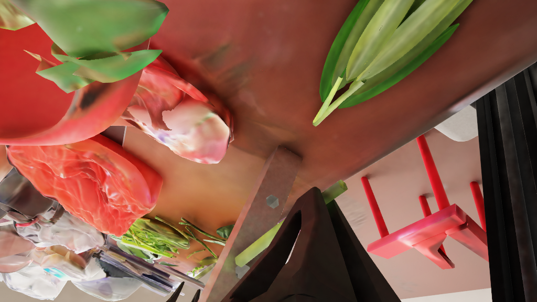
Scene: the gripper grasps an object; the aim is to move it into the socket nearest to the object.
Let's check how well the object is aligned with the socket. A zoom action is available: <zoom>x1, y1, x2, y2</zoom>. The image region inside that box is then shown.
<zoom>200, 202, 300, 302</zoom>
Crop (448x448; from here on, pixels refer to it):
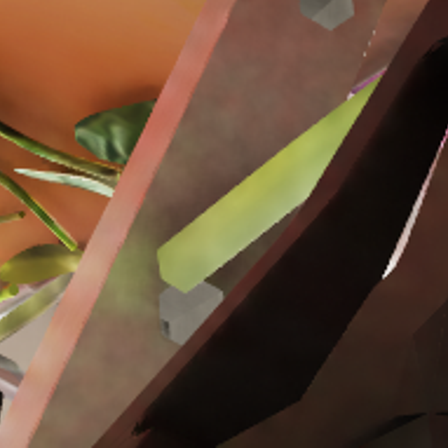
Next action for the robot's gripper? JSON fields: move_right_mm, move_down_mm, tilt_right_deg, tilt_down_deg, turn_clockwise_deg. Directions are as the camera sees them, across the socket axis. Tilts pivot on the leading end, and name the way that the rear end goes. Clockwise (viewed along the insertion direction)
{"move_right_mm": 4.2, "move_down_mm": 4.8, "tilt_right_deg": -14, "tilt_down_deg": 12, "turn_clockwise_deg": 0}
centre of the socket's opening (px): [192, 312]
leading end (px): [180, 265]
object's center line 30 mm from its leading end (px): [305, 172]
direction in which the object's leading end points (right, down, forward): [-0.58, 0.58, 0.57]
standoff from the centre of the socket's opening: 6.6 mm
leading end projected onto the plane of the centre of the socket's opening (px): [165, 274]
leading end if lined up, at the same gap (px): [207, 304]
